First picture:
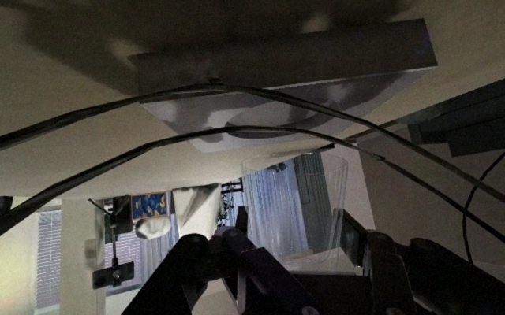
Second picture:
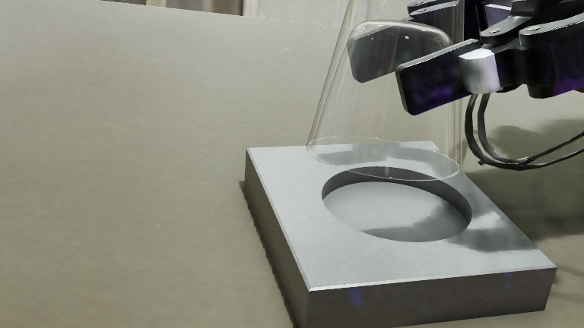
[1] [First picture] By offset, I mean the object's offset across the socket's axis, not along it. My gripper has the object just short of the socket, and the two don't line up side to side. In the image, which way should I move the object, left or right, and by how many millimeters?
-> Left, 3.0 mm
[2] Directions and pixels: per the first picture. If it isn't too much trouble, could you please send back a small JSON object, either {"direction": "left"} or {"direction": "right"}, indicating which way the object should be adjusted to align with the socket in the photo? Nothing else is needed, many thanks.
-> {"direction": "left"}
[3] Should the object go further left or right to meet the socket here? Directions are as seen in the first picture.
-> left
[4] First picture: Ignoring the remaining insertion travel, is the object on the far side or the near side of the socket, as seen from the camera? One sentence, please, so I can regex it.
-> It is on the far side.
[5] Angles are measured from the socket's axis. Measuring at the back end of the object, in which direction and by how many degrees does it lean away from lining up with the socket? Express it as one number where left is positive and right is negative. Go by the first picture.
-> +8.7°
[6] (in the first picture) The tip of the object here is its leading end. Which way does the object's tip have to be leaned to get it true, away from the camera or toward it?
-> Toward
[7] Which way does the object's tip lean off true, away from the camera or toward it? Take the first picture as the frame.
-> Away
